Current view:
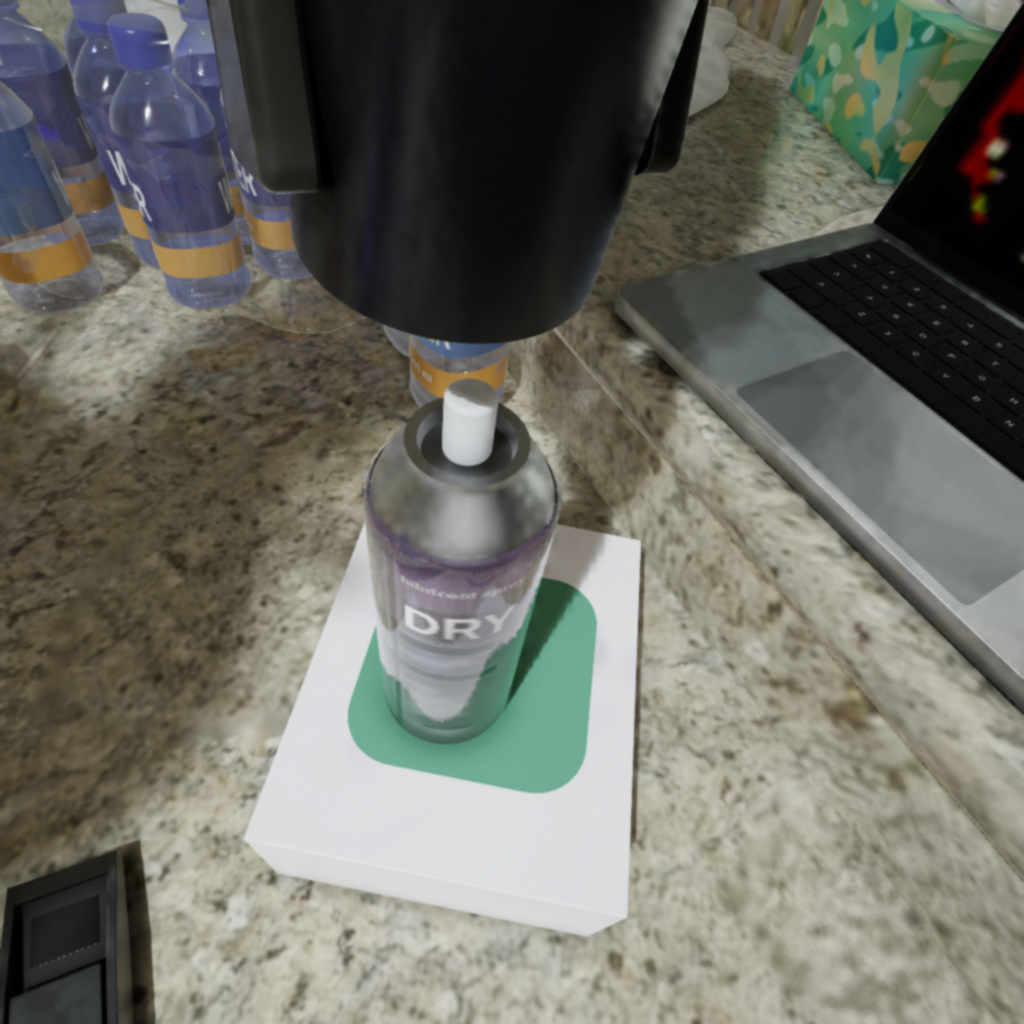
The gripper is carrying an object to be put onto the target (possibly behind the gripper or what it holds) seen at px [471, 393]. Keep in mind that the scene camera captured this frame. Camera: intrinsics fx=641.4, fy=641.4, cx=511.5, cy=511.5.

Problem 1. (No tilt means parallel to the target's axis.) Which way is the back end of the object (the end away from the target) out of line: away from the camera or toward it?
Toward it

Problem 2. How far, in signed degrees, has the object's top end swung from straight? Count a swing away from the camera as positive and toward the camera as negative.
-4°

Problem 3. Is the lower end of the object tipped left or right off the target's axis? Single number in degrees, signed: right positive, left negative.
-6

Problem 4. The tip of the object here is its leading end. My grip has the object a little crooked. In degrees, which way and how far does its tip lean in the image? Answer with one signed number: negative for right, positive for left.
6°

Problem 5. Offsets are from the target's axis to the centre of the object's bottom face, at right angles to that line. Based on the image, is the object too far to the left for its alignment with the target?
Yes

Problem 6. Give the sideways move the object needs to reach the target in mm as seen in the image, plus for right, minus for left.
+6 mm

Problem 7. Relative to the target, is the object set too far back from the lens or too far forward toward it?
Too far forward toward the lens, 3 mm.

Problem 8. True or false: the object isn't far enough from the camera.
True

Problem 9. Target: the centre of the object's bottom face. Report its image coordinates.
[449, 240]

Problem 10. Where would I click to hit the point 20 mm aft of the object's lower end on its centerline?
[468, 117]

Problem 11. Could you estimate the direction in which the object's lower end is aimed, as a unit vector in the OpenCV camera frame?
[-0.21, 0.55, 0.81]

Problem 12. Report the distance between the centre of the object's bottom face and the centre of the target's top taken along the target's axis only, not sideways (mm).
37

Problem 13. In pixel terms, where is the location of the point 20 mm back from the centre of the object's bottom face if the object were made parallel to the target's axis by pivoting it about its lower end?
[455, 110]

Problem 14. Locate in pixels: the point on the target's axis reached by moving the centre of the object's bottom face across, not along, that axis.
[485, 234]

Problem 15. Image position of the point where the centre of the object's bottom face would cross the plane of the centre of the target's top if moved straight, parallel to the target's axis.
[443, 400]

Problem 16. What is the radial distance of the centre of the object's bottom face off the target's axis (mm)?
7
